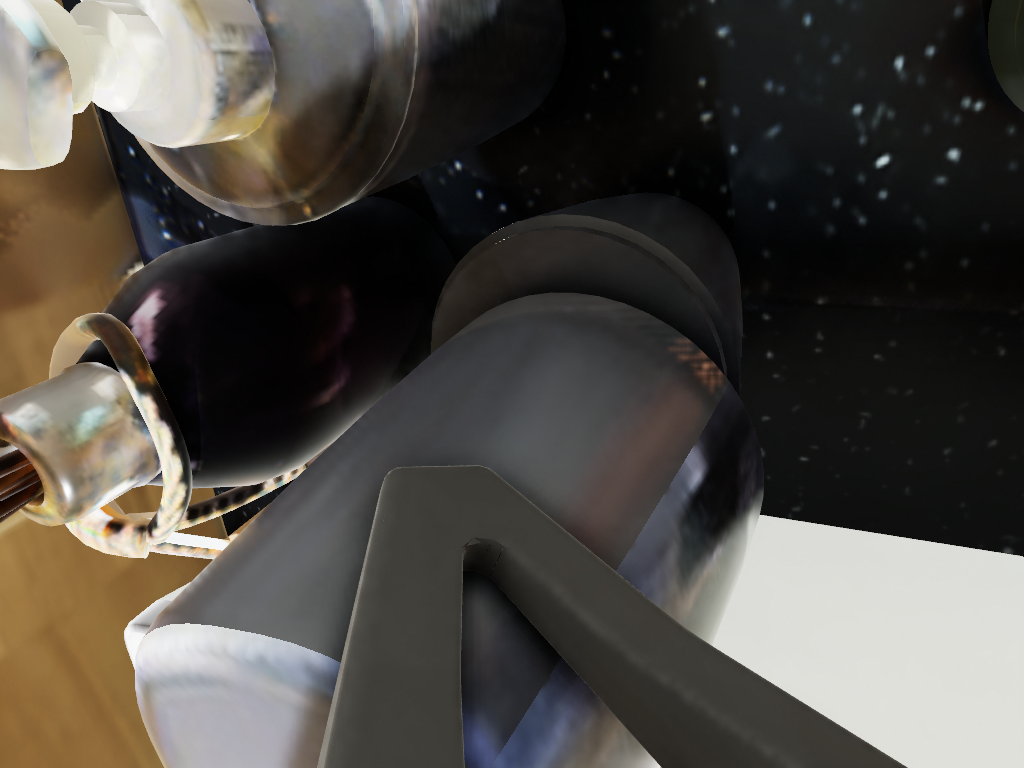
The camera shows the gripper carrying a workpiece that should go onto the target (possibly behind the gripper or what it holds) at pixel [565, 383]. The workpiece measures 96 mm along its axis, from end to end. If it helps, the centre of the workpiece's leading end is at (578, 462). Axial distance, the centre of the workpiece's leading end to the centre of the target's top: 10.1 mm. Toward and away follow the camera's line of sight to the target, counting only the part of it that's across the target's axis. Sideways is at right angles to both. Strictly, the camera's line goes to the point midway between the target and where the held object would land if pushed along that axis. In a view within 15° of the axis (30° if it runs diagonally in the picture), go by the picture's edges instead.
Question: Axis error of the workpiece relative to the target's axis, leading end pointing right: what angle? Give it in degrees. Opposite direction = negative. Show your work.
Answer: Leading end at (578, 462)
50 mm back along its center line: (482, 596)
If it were straight, that would be at (492, 600)
The difference has a component of 9.5 px left
At about 5.59 px/mm, that's 9.5 / 5.59 = 1.7 mm
Its rear end leans asin(1.7 / 50) = 2° that way, so its leading end points right
Answer: +2
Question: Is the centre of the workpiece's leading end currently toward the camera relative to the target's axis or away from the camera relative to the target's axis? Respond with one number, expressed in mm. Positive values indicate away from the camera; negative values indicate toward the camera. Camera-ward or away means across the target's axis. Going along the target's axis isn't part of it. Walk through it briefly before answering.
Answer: Leading end at (578, 462), target at (565, 383)
Gap along the axis ≈ 10.1 mm
Pushed straight on, it lands at (590, 442)
Its miss has a component of 34.1 px away from the camera
Scale that way ≈ 3.35 px/mm
Offset = 34.1 / 3.35 = 10.2 mm
Answer: +10.2
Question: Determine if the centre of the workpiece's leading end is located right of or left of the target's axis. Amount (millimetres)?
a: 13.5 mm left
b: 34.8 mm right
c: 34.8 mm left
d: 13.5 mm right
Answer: d
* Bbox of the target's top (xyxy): [430, 230, 726, 513]
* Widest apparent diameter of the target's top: 309 px
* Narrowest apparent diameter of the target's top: 266 px
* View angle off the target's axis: 31 deg
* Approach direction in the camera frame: [0.39, -0.40, 0.83]
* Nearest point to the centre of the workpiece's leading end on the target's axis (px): (551, 400)
